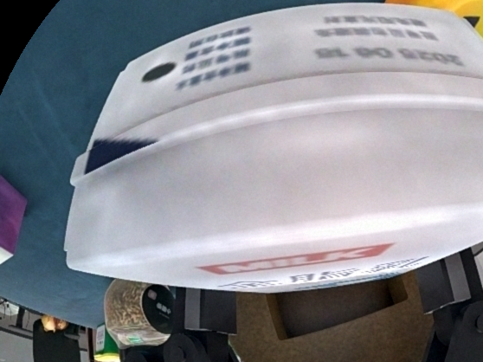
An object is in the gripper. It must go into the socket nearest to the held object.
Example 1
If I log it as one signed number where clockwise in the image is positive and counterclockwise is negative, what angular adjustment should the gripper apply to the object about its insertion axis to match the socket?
-11°
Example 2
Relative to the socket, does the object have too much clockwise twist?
Yes.
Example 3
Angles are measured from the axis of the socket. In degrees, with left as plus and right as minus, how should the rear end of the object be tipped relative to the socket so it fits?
-2°
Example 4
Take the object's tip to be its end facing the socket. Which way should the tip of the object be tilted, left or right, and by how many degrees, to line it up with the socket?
Left, 2 degrees
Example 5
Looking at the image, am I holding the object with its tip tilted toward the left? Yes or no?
No
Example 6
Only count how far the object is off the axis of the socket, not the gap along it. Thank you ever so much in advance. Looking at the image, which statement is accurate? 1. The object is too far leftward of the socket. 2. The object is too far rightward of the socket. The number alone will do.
1
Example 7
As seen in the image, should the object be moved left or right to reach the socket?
Right
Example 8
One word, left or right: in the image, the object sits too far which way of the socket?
left
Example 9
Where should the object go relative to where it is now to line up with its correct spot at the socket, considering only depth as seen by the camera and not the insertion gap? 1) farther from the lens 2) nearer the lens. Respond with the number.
2
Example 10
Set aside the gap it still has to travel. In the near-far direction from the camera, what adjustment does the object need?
Move it nearer the camera.
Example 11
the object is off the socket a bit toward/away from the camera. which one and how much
away, 16 mm
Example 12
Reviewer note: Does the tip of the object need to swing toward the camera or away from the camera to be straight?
The tip needs to swing 12° toward the camera.
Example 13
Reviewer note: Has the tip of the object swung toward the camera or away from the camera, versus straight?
The tip has swung 12° away from the camera.
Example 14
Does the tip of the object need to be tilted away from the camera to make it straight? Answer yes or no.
no
